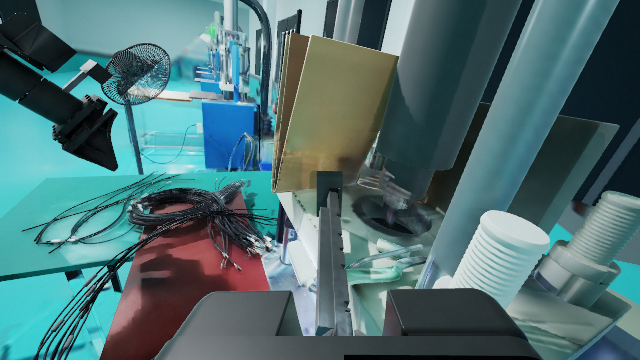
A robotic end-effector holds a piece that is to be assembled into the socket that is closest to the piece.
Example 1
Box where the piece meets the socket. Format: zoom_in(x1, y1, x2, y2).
zoom_in(280, 150, 380, 250)
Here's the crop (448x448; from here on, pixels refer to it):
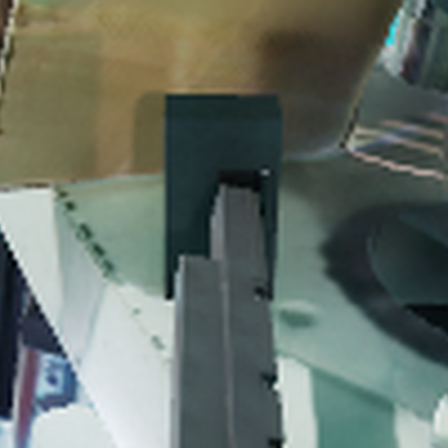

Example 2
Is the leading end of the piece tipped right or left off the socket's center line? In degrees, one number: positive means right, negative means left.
1

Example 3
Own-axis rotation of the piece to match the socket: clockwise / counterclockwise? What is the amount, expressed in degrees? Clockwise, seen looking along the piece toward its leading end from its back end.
Can't tell exactly from this view: probably between 13 deg clockwise and 16 deg counterclockwise. A closer look or another angle would help.

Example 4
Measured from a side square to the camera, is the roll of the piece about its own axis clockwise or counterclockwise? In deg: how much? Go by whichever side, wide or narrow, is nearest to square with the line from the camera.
Can't tell exactly from this view: probably between 37 deg clockwise and 8 deg clockwise. A closer look or another angle would help.

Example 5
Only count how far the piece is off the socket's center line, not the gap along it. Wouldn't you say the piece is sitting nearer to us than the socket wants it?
Yes

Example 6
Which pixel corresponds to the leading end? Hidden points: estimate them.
(234, 206)

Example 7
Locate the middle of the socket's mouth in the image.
(241, 194)

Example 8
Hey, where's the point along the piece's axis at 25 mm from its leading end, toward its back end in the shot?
(237, 250)

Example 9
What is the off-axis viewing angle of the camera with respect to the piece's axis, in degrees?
29 deg

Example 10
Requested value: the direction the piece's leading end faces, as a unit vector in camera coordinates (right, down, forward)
[0.01, -0.42, 0.91]

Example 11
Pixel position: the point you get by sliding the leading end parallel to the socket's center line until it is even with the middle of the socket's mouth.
(232, 187)
